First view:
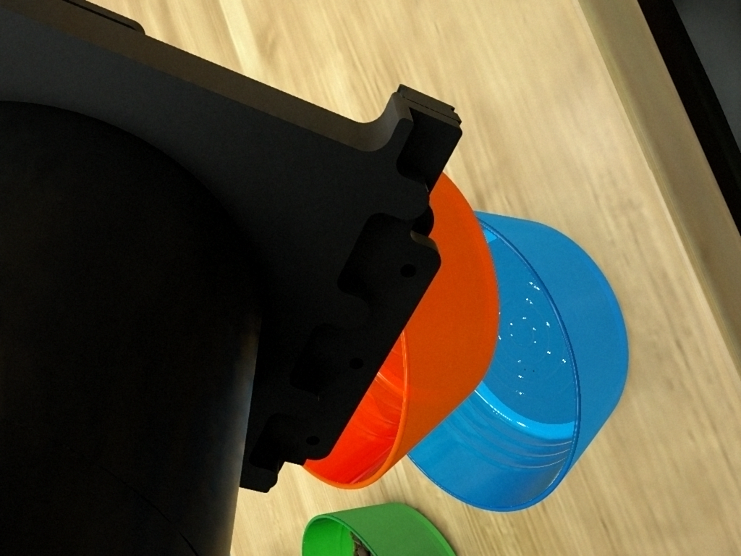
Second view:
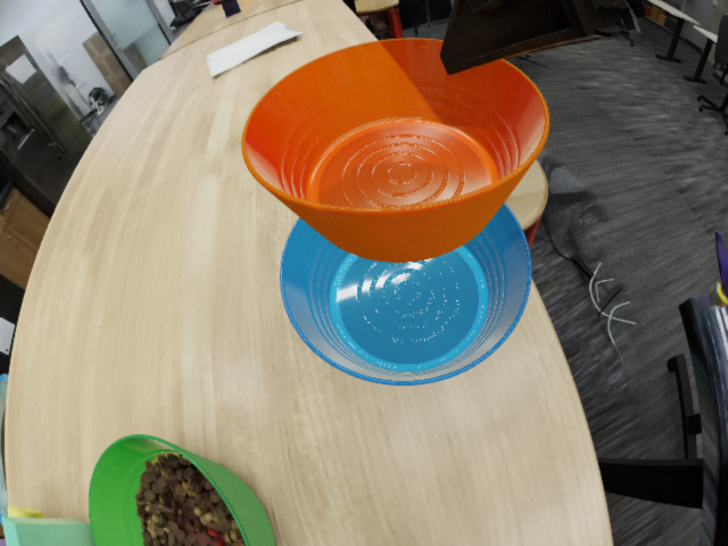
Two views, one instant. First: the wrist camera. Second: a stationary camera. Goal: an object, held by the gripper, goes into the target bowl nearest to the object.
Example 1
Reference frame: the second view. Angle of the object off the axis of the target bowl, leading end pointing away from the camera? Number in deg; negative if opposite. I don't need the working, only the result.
0.6
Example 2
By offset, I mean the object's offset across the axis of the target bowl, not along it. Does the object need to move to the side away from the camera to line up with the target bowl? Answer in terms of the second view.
No
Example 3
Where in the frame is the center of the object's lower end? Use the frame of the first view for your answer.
x=404, y=280
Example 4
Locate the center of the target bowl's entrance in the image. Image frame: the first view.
x=446, y=360
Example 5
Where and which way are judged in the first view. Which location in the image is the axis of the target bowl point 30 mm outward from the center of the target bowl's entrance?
x=385, y=383
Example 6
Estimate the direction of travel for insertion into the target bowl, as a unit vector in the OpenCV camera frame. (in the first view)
[0.80, -0.21, 0.57]
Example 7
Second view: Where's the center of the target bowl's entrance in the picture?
x=403, y=251
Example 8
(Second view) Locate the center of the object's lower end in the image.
x=401, y=178
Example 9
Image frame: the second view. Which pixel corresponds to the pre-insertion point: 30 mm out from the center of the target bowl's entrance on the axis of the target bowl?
x=398, y=210
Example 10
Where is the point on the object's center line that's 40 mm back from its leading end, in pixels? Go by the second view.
x=393, y=110
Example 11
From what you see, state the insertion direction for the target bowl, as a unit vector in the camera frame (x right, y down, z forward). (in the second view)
[0.16, 0.47, 0.87]
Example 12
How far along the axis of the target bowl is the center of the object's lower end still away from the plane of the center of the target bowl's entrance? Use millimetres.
13.0 mm
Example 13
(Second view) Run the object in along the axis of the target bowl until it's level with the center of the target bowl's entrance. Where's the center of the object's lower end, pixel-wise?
x=403, y=195
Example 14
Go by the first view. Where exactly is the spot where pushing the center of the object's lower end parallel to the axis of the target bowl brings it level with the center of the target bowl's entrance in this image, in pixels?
x=431, y=273
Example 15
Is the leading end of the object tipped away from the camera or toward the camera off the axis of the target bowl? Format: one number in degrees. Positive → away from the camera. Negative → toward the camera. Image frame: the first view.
-0.6
